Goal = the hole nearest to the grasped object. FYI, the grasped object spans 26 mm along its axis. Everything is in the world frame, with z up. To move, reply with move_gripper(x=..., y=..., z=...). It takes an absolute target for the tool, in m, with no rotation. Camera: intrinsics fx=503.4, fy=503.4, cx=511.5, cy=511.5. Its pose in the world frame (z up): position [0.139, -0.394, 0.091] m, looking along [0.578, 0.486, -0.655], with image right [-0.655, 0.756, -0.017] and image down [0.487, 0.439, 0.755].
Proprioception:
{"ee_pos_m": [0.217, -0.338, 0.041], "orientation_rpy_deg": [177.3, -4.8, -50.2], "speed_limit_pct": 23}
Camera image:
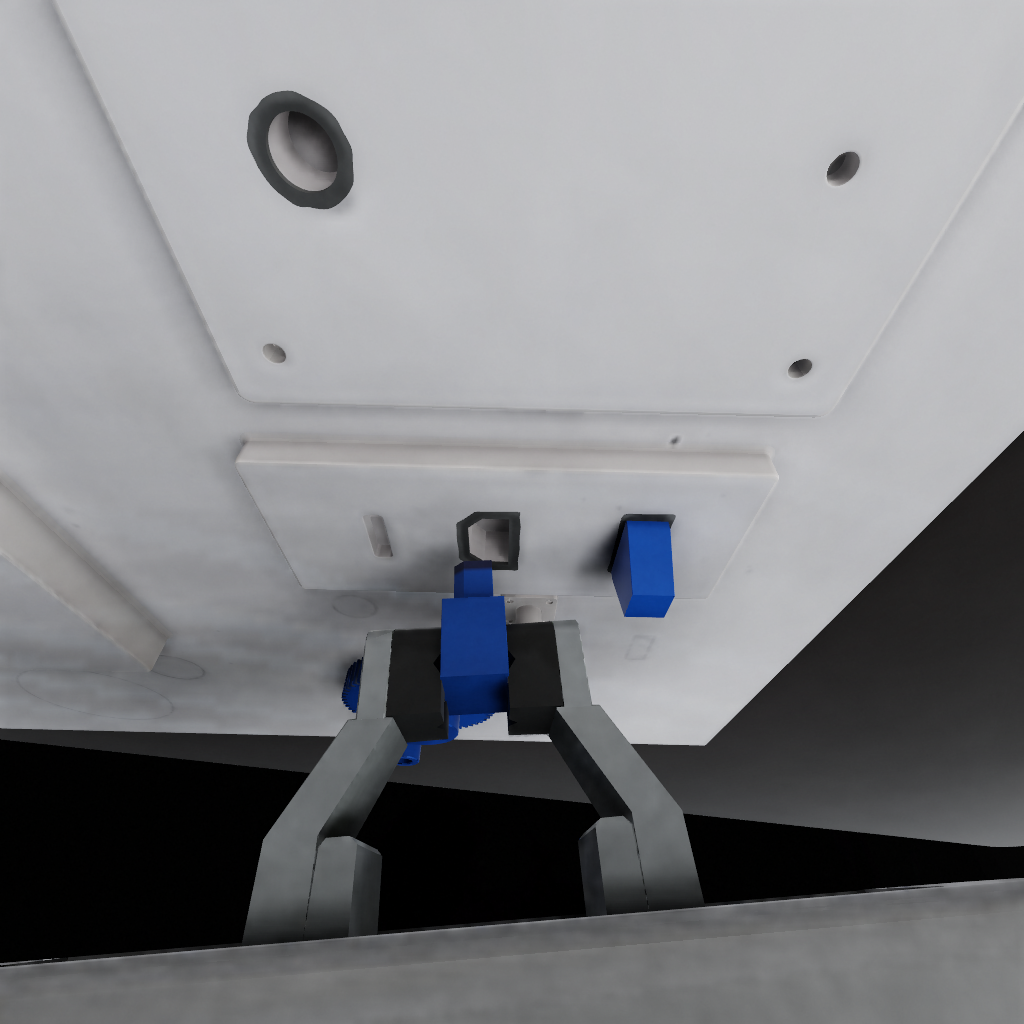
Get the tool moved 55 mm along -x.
move_gripper(x=0.162, y=-0.338, z=0.041)
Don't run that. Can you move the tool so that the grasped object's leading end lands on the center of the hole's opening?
move_gripper(x=0.218, y=-0.334, z=0.028)
